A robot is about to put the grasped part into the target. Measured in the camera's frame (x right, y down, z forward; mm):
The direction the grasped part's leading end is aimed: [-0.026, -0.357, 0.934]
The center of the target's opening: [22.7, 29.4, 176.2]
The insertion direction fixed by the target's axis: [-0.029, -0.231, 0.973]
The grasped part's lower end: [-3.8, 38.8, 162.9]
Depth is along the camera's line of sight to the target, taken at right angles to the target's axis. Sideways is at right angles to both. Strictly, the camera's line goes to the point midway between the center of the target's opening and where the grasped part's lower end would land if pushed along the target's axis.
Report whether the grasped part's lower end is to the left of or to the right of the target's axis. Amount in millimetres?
27.6 mm left
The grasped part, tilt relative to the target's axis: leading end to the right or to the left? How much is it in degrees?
2° right
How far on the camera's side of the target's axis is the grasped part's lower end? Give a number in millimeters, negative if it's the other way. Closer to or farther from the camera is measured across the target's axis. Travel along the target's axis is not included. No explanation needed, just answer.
-0.8
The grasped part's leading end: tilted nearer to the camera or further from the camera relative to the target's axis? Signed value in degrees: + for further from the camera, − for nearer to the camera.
-7
